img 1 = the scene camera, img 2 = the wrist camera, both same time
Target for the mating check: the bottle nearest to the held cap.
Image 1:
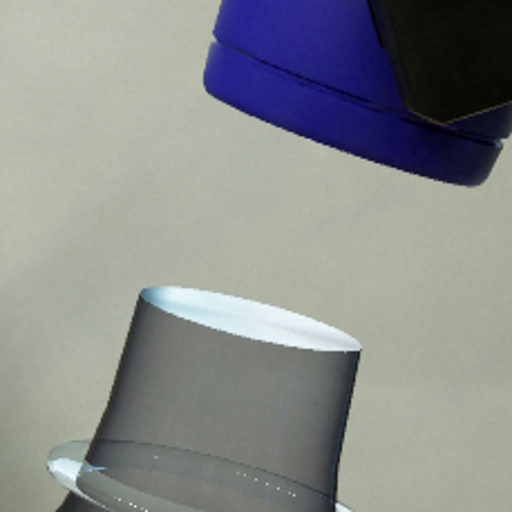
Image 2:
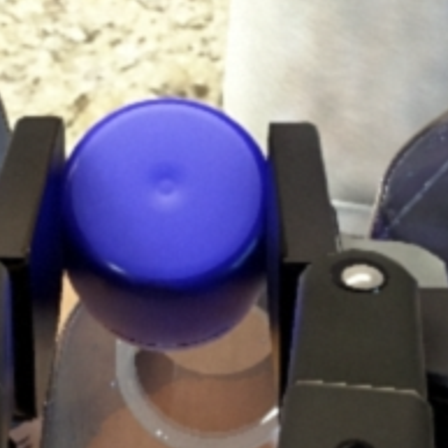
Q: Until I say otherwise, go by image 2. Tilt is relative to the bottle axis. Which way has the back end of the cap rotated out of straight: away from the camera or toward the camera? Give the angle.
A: Toward the camera, 5.9°
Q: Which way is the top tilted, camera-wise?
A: Toward the camera.
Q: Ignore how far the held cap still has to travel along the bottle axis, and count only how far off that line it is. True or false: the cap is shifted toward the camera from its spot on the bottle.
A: True
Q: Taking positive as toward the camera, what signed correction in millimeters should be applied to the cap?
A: -3 mm
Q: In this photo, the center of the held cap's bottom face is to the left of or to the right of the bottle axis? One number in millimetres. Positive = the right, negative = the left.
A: -8
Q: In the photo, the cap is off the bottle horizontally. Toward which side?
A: The left side
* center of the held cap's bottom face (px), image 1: x=341, y=137
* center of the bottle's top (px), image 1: x=250, y=317
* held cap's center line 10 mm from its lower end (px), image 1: x=376, y=39
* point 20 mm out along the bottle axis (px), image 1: x=297, y=124
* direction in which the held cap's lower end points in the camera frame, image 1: [-0.32, 0.94, 0.14]
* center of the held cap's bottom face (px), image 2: x=168, y=253
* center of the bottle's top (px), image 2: x=216, y=304
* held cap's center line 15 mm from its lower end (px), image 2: x=167, y=209
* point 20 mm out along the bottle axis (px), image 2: x=221, y=241
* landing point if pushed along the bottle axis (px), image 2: x=167, y=318
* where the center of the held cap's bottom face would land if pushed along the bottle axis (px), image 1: x=291, y=339
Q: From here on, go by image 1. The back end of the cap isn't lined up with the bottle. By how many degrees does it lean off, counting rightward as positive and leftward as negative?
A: +6.0°
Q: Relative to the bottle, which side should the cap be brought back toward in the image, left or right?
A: Left
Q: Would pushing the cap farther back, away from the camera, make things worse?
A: No
